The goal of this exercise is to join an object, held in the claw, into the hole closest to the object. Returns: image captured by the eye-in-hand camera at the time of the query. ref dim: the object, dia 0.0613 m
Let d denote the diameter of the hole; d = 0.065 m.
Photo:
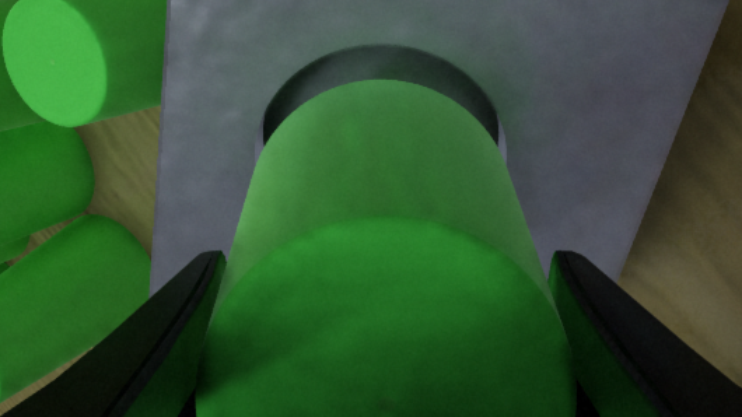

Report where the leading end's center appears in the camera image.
[380, 211]
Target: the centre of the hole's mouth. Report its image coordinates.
[380, 163]
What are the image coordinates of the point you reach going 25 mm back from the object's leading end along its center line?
[381, 244]
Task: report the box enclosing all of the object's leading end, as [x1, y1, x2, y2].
[248, 79, 512, 338]
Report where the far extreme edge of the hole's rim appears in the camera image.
[379, 267]
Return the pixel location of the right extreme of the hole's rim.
[506, 164]
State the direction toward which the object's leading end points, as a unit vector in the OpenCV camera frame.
[0.00, -0.12, 0.99]
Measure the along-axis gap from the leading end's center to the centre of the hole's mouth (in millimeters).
22
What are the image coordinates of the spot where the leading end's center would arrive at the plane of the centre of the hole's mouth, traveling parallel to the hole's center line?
[381, 166]
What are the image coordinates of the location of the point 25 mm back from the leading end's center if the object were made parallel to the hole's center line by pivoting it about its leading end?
[380, 279]
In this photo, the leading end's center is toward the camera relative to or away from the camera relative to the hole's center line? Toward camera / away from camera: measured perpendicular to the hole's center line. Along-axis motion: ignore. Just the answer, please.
Away
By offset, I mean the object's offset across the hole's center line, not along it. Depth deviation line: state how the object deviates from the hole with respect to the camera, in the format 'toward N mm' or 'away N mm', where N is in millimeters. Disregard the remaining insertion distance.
away 1 mm
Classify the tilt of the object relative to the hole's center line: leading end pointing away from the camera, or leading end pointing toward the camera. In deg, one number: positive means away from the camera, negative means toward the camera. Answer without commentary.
17
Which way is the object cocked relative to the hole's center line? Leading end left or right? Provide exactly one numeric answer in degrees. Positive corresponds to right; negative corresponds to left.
0
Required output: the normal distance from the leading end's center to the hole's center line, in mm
1
